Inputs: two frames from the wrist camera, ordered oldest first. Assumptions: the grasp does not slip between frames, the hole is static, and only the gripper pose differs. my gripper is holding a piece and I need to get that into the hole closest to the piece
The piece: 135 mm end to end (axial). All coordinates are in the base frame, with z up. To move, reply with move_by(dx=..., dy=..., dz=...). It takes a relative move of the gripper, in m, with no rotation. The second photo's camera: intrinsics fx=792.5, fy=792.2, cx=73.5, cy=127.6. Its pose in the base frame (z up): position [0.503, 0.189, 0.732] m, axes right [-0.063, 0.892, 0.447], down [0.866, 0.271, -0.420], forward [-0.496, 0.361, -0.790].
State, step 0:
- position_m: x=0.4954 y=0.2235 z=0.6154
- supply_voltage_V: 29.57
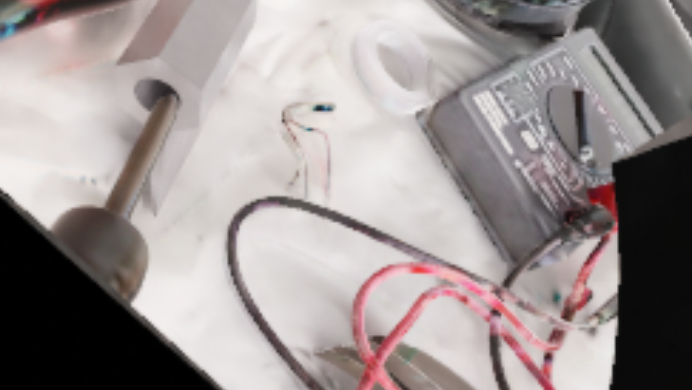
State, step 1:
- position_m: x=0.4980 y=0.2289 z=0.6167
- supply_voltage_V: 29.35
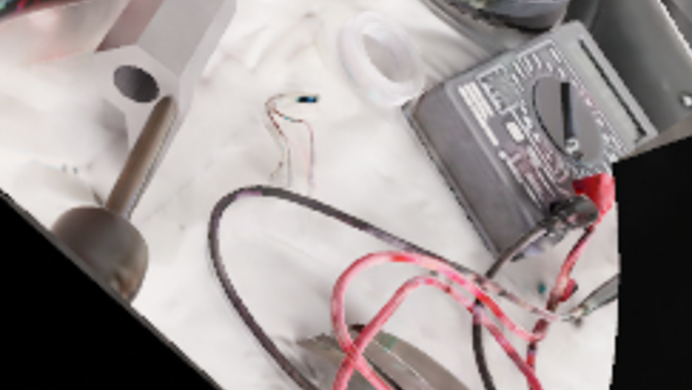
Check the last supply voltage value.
29.35 V

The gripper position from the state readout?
x=0.4980 y=0.2289 z=0.6167

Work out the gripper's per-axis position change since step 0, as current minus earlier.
x=0.0026 y=0.0054 z=0.0013
